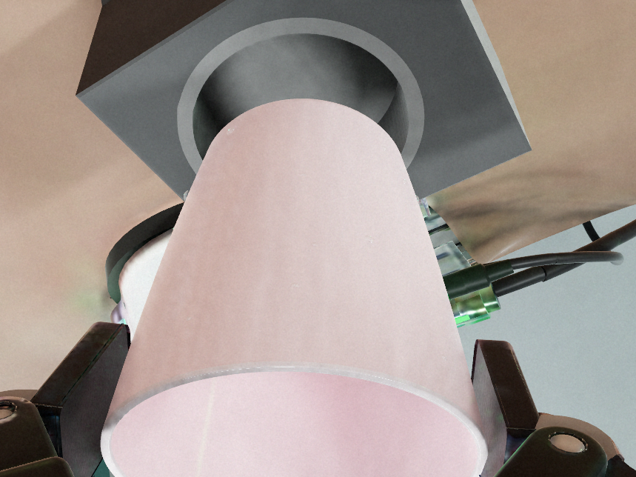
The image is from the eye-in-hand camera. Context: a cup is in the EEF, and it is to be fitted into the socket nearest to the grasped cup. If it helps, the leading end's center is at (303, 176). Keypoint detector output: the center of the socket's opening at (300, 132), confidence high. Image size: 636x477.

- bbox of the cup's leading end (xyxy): [205, 95, 402, 241]
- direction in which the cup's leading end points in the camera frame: [0.03, -0.78, 0.62]
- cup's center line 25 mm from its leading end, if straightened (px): (306, 242)
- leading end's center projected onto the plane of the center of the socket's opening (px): (301, 120)
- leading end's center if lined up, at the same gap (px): (303, 188)
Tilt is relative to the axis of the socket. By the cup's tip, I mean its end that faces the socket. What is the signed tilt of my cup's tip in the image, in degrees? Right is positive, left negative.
3.1°
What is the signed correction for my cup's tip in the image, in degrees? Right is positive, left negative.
-3.1°
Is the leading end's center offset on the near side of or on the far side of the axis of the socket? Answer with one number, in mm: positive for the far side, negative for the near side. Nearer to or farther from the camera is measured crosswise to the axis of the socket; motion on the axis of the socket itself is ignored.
-4.4
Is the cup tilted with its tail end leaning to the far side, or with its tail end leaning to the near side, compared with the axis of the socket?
far side
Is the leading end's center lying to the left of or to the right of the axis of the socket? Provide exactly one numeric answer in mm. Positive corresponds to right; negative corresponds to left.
0.3
